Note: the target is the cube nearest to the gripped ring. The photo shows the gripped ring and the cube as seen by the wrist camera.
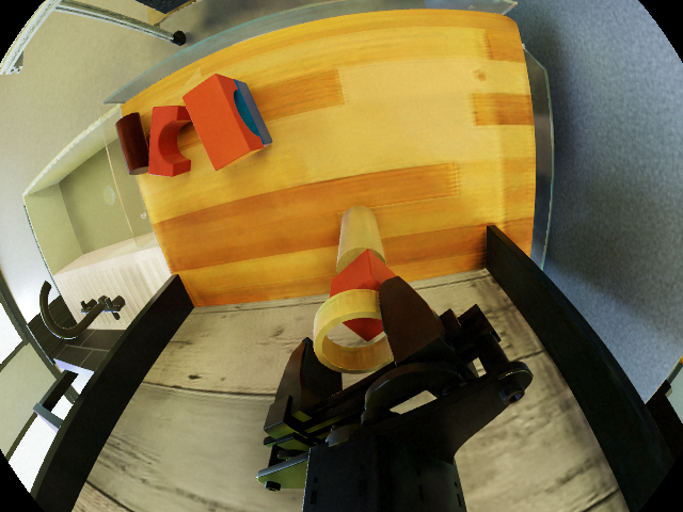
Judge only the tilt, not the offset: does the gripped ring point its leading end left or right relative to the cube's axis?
left
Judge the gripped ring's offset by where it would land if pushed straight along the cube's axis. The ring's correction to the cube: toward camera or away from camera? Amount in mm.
Toward camera, 1.8 mm.
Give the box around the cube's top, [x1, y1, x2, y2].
[326, 275, 411, 343]
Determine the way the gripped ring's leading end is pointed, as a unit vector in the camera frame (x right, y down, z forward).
[-0.05, -0.47, 0.88]
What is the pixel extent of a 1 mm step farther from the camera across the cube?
1.6
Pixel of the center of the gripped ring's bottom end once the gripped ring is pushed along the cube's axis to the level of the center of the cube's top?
[357, 316]
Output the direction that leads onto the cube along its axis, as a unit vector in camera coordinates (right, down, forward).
[0.04, -0.43, 0.90]
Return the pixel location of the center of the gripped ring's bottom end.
[357, 323]
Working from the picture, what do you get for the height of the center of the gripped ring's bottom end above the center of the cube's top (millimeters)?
5.8
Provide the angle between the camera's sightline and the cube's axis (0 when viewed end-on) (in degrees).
38
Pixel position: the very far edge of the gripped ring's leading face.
[359, 351]
